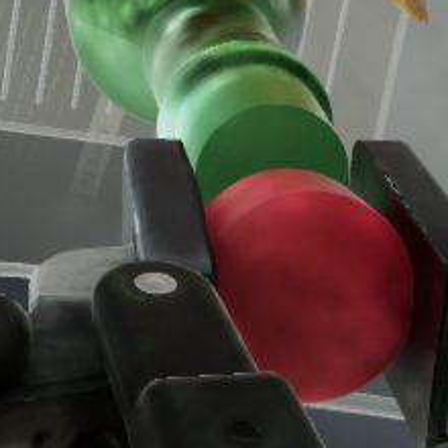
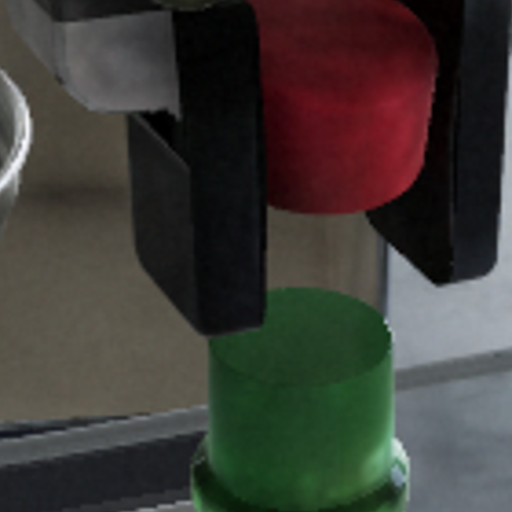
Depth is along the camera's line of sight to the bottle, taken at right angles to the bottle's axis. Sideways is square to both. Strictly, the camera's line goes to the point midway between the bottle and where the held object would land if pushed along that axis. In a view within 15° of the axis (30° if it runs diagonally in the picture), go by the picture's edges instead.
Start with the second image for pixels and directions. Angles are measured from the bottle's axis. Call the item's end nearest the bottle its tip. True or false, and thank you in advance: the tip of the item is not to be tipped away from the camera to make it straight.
True

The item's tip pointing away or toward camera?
away

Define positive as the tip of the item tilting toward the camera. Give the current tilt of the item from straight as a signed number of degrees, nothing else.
-9

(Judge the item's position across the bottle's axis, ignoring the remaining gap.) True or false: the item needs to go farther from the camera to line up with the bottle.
False

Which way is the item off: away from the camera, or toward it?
away

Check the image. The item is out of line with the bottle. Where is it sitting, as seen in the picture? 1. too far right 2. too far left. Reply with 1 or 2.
1

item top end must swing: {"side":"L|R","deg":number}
{"side":"L","deg":4}

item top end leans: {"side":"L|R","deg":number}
{"side":"R","deg":4}

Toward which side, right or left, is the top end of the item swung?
right
